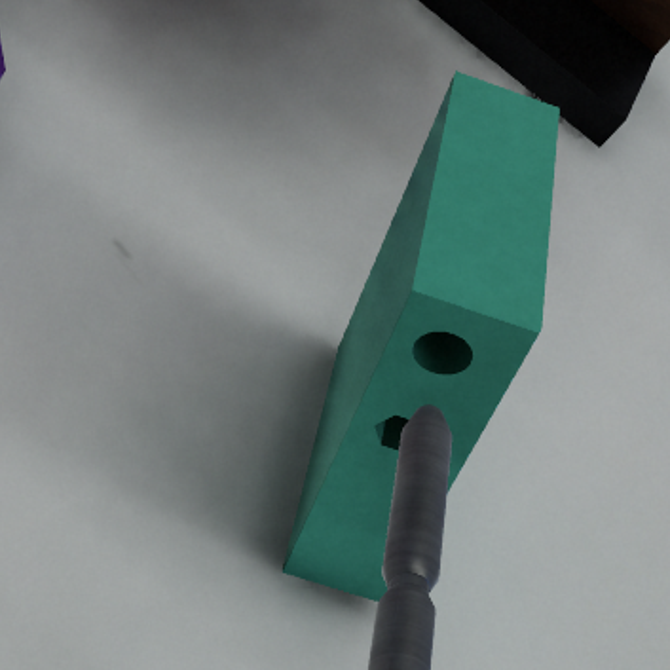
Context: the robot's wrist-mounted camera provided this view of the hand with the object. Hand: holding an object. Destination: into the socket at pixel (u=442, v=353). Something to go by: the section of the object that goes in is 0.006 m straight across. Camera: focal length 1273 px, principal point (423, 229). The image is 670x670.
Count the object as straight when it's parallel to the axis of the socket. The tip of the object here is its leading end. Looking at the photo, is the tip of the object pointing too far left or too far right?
It's pointing too far left.
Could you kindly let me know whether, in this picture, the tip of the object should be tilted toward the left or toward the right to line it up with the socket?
The tip should be tilted toward the right.
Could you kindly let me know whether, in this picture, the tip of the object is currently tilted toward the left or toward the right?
The tip is tilted toward the left.
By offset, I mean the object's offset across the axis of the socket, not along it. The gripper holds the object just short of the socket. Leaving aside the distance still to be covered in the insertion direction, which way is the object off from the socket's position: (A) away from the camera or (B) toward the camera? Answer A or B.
B
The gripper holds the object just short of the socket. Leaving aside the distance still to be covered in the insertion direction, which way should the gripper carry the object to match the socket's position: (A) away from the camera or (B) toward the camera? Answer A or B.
A
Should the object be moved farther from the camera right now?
Yes
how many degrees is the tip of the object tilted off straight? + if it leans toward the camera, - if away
-6°
